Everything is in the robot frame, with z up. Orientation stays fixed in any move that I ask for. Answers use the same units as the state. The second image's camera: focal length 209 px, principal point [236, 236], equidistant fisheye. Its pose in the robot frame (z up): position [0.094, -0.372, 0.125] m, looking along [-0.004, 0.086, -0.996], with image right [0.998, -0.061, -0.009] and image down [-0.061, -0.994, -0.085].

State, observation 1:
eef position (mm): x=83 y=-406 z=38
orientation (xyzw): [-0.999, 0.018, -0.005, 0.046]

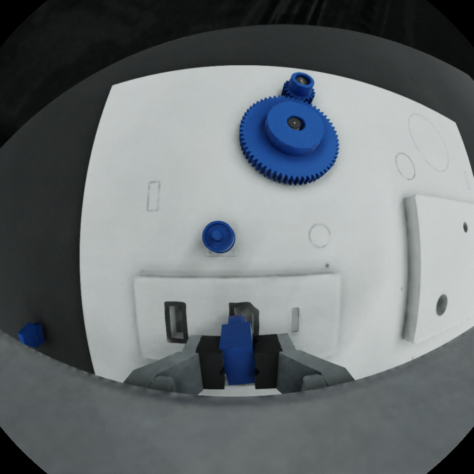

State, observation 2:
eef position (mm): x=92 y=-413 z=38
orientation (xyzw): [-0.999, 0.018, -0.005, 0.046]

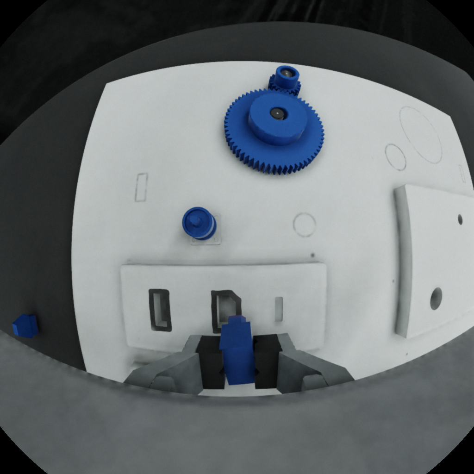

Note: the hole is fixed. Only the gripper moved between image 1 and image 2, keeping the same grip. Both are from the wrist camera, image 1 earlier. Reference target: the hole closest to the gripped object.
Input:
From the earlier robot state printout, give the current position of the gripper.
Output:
x=92 y=-413 z=38

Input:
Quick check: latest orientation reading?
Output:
[-0.999, 0.018, -0.005, 0.046]
